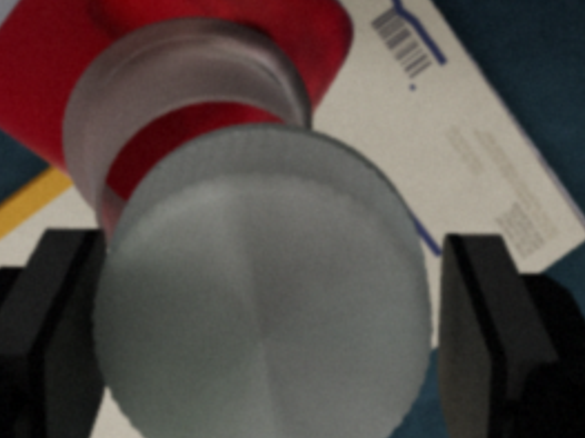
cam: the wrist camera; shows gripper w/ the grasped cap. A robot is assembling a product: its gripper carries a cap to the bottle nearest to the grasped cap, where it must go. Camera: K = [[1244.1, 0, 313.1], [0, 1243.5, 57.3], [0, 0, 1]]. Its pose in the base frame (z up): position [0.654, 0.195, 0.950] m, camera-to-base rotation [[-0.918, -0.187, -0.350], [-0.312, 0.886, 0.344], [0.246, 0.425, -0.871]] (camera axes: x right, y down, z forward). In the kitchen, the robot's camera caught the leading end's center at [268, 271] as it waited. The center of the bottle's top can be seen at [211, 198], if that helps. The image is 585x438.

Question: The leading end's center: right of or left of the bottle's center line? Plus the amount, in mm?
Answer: 4.0 mm right
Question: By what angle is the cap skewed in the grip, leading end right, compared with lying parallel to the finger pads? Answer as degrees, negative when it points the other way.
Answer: 0
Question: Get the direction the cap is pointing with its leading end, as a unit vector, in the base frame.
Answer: [-0.28, 0.11, -0.95]
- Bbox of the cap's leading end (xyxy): [112, 121, 423, 412]
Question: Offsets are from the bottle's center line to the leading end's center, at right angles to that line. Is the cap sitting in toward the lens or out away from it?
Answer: in
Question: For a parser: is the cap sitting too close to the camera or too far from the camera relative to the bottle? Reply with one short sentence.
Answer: It is too close to the camera.
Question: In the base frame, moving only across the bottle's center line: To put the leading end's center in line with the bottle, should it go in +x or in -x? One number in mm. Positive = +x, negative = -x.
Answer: 2.2
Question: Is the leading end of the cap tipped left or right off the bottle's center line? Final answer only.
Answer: Right
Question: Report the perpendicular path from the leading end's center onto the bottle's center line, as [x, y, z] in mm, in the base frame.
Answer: [2.2, 4.0, 0.0]
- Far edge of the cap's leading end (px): [308, 408]
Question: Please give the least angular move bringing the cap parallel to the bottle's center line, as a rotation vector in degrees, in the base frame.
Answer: [-6, -17, 0]
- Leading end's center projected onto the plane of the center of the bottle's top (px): [233, 178]
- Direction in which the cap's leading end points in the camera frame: [-0.01, -0.25, 0.97]
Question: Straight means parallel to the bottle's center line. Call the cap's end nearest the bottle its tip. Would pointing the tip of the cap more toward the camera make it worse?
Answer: No
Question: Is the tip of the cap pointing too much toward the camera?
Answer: No
